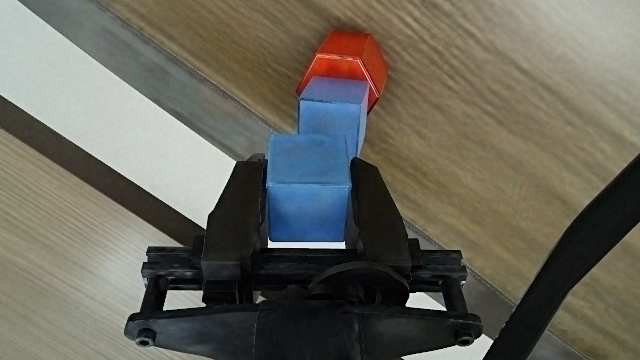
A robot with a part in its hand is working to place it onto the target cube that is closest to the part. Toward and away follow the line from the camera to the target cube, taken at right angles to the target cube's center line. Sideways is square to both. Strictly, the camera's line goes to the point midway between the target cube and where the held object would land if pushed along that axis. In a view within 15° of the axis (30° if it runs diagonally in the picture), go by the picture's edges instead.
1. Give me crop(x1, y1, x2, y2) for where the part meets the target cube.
crop(230, 90, 400, 260)
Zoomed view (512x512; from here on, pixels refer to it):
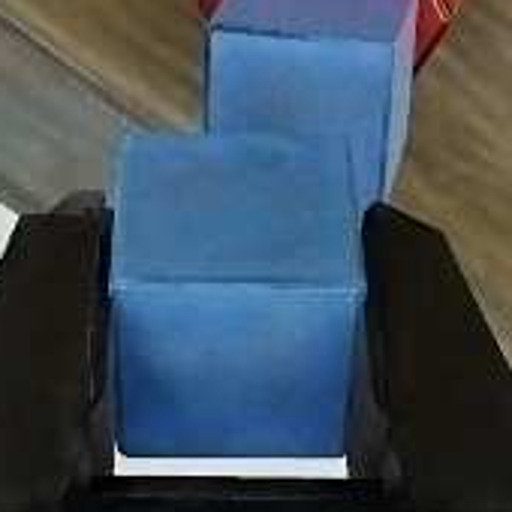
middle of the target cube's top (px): [294, 127]
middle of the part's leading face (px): [233, 222]
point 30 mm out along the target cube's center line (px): [249, 226]
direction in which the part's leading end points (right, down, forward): [-0.03, -0.65, 0.76]
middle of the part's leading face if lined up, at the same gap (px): [255, 214]
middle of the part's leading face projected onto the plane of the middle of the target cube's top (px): [274, 136]
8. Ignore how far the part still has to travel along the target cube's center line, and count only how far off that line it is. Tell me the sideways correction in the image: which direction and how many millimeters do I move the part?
Right, 2 mm
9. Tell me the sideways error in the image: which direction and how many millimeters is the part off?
Left, 2 mm
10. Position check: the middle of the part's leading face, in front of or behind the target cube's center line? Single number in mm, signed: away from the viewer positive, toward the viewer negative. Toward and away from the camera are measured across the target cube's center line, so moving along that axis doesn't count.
3
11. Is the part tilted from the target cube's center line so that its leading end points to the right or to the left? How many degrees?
16° left
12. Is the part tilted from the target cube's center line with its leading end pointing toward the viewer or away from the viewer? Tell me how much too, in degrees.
4° toward
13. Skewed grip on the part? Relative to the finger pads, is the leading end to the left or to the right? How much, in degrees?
0°
